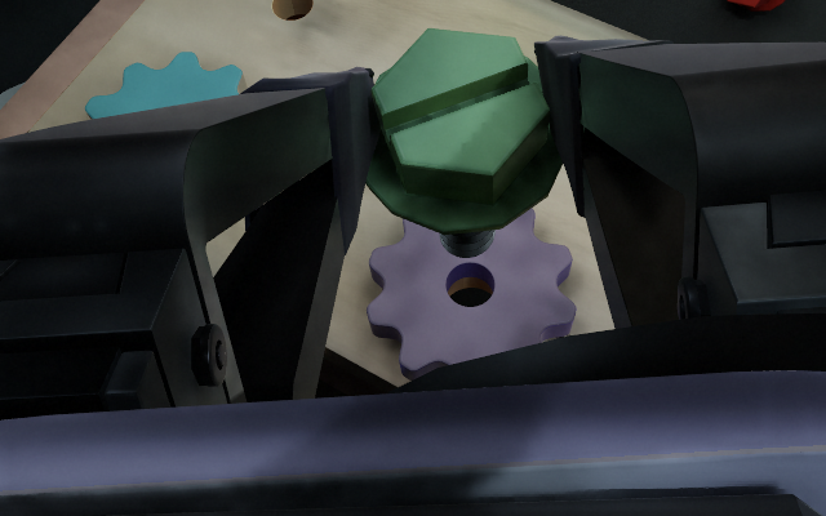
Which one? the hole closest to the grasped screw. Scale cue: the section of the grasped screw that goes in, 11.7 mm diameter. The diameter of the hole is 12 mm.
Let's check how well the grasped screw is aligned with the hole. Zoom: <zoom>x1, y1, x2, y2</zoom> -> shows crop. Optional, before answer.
<zoom>320, 50, 640, 370</zoom>
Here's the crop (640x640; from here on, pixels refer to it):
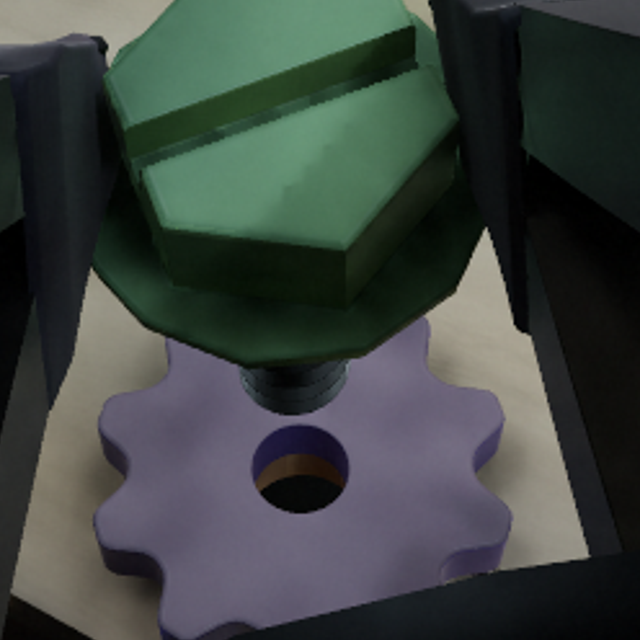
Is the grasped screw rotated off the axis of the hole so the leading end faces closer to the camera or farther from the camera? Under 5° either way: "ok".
Farther
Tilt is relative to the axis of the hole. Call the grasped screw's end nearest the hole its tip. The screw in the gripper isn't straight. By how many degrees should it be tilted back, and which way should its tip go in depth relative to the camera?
6°, tip toward the camera
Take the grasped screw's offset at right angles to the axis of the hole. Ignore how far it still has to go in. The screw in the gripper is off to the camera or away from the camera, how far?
To the camera, 4.1 mm.
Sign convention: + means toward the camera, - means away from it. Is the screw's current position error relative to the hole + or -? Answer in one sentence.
The error is +.
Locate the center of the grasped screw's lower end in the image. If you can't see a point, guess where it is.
(289,368)
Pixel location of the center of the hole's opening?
(300,468)
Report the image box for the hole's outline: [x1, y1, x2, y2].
[252, 424, 348, 512]
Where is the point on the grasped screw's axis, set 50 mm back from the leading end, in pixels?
(274,145)
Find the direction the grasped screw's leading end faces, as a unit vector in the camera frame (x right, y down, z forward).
[0.08, 0.33, 0.94]
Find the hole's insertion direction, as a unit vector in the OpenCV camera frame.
[0.06, 0.44, 0.90]
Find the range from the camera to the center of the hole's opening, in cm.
22.8 cm
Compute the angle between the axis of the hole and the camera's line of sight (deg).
24°
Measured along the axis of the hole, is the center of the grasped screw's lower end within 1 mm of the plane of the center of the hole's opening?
No
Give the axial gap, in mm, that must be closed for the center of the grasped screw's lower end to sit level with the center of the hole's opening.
34.8 mm
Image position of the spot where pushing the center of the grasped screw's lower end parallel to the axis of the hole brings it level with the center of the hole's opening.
(291,498)
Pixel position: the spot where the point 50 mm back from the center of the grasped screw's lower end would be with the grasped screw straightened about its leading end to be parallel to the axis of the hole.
(286,87)
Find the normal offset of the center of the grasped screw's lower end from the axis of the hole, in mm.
4.2 mm
